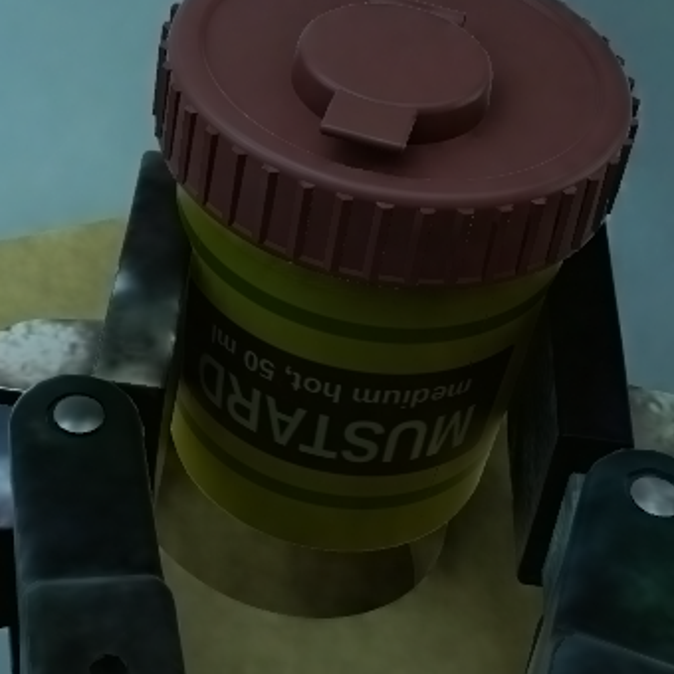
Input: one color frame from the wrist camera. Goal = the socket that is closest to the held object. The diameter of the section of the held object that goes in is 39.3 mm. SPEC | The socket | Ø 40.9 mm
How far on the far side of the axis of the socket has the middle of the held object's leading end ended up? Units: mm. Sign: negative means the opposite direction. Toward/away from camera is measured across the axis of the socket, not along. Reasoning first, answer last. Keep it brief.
Leading end at (325, 432), socket at (285, 474)
Gap along the axis ≈ 6.9 mm
Pushed straight in, it lands at (310, 469)
Its miss has a component of 14.1 px away from the camera
Scale that way ≈ 6.05 px/mm
Offset = 14.1 / 6.05 = 2.3 mm
Final answer: +2.3
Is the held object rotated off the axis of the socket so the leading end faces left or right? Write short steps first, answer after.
Leading end at (325, 432)
50 mm back along its center line: (393, 91)
If it were straight, that would be at (457, 111)
The difference has a component of 67.0 px left
At about 9.82 px/mm, that's 67.0 / 9.82 = 6.8 mm
Its rear end leans asin(6.8 / 50) = 8° that way, so its leading end points right
Final answer: Right
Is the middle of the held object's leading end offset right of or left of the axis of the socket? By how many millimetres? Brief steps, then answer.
Leading end at (325, 432), socket at (285, 474)
Gap along the axis ≈ 6.9 mm
Pushed straight in, it lands at (310, 469)
Its miss has a component of 21.0 px right
Scale that way ≈ 8.27 px/mm
Offset = 21.0 / 8.27 = 2.5 mm
Final answer: 2.5 mm right
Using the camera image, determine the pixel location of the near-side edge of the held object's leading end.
(280, 546)
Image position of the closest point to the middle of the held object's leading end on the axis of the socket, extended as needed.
(300, 437)
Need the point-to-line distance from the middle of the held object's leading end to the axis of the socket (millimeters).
3.4
